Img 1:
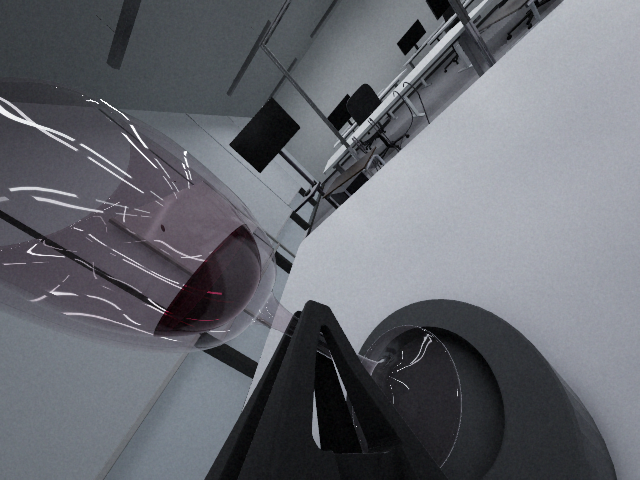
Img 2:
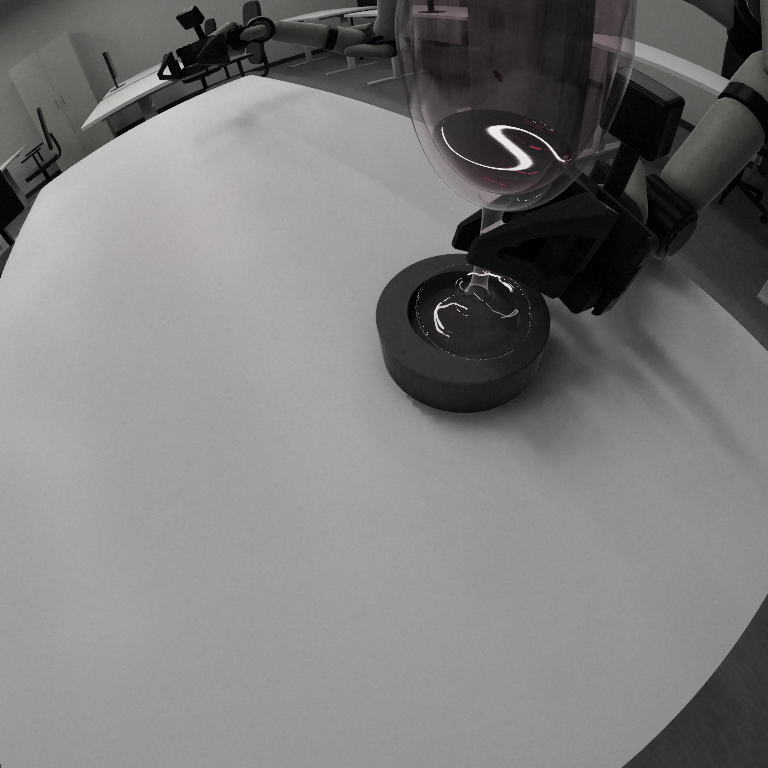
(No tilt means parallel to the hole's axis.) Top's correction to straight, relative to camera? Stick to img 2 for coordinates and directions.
6° away from the camera.
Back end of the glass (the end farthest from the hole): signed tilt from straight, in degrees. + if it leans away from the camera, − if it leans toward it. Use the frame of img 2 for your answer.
-6°
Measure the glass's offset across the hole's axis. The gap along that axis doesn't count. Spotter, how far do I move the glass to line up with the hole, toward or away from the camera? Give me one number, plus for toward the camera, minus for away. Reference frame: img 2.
-7 mm
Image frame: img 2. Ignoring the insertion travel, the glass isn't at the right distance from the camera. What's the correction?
Move it farther from the camera.
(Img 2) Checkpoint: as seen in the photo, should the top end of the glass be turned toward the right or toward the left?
left
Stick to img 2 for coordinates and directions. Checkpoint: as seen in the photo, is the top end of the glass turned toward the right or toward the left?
right
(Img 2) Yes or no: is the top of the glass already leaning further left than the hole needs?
no
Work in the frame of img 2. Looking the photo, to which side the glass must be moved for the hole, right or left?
Left
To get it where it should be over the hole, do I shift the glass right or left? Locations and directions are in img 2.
left
